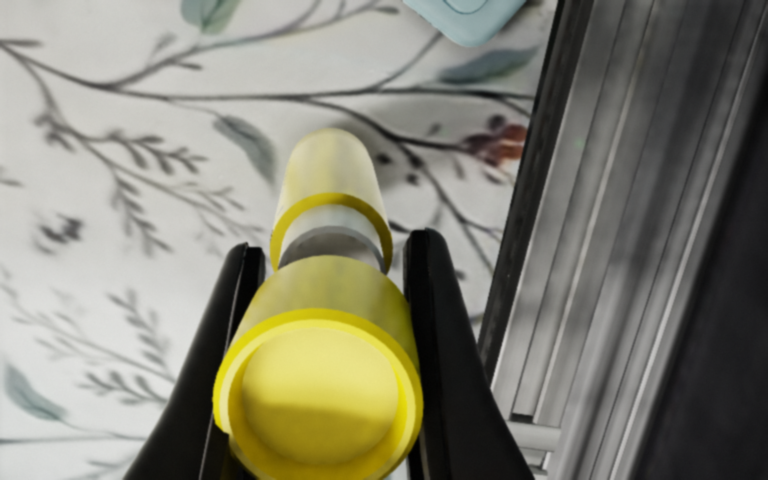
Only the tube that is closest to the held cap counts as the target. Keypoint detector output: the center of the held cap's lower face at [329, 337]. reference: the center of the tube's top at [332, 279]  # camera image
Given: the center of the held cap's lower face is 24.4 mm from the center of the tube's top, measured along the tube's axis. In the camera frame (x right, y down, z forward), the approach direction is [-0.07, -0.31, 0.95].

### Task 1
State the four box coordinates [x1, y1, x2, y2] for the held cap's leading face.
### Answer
[243, 255, 415, 415]
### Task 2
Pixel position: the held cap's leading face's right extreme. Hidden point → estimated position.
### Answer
[416, 338]
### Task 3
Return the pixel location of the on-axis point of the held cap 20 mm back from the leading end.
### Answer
[319, 401]
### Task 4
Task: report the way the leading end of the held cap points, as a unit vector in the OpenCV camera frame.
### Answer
[0.00, -0.27, 0.96]
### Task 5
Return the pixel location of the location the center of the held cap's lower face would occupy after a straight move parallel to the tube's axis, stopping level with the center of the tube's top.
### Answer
[329, 279]
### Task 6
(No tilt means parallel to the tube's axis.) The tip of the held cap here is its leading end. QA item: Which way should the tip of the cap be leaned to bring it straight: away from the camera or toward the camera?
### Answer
The tip should be leaned 2° toward the camera.
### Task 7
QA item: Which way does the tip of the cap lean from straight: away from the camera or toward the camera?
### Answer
The tip leans 2° away from the camera.
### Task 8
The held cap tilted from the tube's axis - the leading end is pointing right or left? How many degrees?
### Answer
Right, 4°
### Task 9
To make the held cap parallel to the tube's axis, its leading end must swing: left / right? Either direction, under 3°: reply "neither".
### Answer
Left
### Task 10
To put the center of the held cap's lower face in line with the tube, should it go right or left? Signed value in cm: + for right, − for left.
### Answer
0.05
